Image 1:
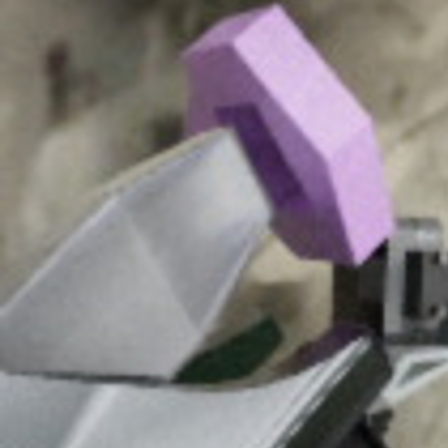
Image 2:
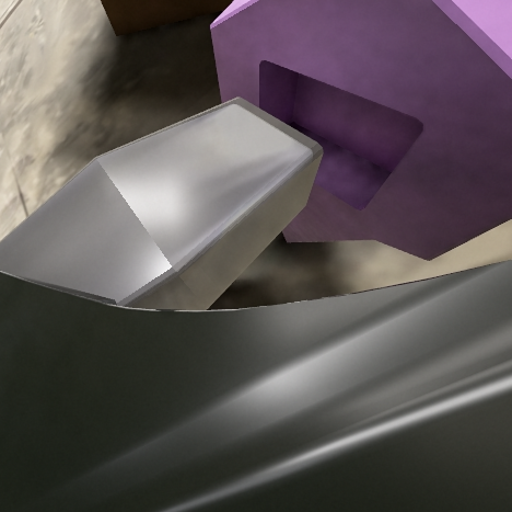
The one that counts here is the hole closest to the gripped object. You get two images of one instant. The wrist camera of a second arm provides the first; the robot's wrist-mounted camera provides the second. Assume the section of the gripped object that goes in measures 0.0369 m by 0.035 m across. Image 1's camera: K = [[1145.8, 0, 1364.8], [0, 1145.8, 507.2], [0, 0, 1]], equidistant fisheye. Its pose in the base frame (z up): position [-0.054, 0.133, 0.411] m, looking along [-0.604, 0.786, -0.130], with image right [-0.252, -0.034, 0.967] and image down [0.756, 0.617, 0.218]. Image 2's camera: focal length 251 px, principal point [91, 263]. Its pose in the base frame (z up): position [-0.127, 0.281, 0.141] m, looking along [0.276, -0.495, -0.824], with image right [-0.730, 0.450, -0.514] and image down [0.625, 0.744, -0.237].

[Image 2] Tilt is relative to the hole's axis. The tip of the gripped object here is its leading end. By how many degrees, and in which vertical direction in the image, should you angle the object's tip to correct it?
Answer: 4° up
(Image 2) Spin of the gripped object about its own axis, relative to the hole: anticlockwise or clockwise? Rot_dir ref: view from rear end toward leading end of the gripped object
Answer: Anticlockwise
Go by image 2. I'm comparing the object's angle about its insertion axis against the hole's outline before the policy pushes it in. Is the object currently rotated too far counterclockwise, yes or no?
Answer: Yes.
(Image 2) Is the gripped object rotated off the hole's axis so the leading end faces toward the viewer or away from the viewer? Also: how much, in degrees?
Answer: 1° away
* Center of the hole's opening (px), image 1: [263, 161]
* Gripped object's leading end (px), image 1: [237, 172]
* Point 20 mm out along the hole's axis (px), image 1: [218, 206]
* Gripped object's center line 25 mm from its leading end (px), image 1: [178, 227]
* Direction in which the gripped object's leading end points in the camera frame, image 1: [0.21, -0.73, 0.66]
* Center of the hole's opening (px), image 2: [313, 140]
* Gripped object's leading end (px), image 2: [272, 153]
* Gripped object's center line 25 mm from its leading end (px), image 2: [199, 205]
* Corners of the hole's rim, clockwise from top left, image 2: [259, 57], [429, 122], [361, 212], [259, 148]
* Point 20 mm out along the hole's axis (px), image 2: [252, 188]
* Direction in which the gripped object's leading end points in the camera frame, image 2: [0.78, -0.57, -0.27]
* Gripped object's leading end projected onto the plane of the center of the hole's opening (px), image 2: [303, 129]
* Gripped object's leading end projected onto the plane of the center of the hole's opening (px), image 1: [260, 150]
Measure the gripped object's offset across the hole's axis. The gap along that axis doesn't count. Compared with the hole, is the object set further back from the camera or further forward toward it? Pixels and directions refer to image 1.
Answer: Further forward
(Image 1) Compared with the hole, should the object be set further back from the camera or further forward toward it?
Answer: Further back
